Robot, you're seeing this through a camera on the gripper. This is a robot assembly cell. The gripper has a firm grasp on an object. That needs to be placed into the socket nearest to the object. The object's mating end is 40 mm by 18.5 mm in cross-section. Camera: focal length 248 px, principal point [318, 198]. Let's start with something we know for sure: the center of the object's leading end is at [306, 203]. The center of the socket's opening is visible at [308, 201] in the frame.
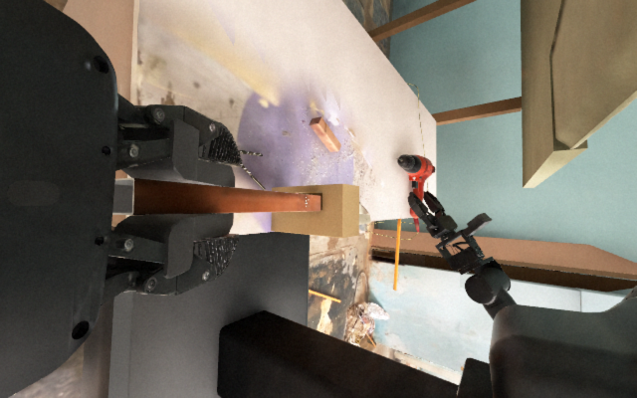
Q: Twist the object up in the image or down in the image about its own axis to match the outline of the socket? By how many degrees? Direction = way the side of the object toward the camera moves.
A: down, 1°
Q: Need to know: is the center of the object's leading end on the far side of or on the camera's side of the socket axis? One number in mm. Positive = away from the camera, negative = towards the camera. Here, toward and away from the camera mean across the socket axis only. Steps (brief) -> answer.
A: Leading end at [306, 203], socket at [308, 201]
Gap along the axis ≈ 5.5 mm
Pushed straight in, it lands at [309, 203]
Its miss has a component of 1.2 px towards the camera
Scale that way ≈ 0.62 px/mm
Offset = 1.2 / 0.62 = 1.9 mm
Answer: -1.9
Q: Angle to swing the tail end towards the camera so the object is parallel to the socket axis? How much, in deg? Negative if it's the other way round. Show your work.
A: If it were straight, the object would be seen about 40° from end-on
It's seen about 31° from end-on
Its tail end leans 40 - 31 = 9° towards the camera, so its leading end points away from the camera
Answer: -9
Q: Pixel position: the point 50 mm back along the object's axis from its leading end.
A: [281, 202]
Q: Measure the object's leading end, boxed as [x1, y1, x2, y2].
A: [292, 195, 320, 211]
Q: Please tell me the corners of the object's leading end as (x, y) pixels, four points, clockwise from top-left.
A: [292, 196], [320, 195], [320, 211], [292, 210]
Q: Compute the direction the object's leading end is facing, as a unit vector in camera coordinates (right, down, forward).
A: [0.48, 0.03, 0.88]
